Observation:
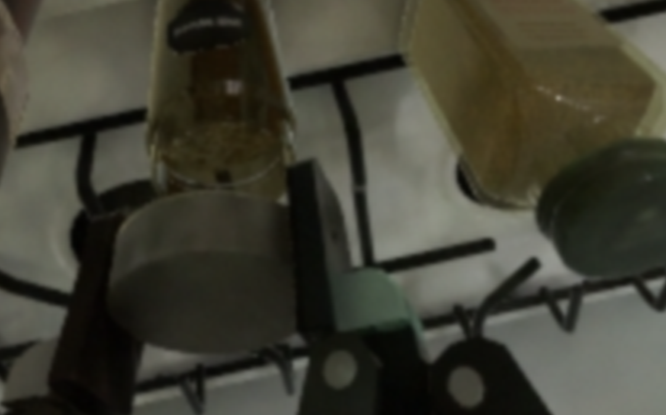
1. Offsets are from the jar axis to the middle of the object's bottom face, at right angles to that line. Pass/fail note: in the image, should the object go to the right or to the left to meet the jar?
To the right
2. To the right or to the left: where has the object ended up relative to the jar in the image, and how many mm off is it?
To the left, 3.1 mm
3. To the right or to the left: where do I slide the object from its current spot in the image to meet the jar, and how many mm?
To the right, 3.1 mm
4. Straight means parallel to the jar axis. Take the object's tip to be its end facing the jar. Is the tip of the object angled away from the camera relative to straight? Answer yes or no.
no
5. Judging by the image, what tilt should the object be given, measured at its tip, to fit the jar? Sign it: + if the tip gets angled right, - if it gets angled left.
-5°
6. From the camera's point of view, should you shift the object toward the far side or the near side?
The far side
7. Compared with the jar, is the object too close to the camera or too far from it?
Too close
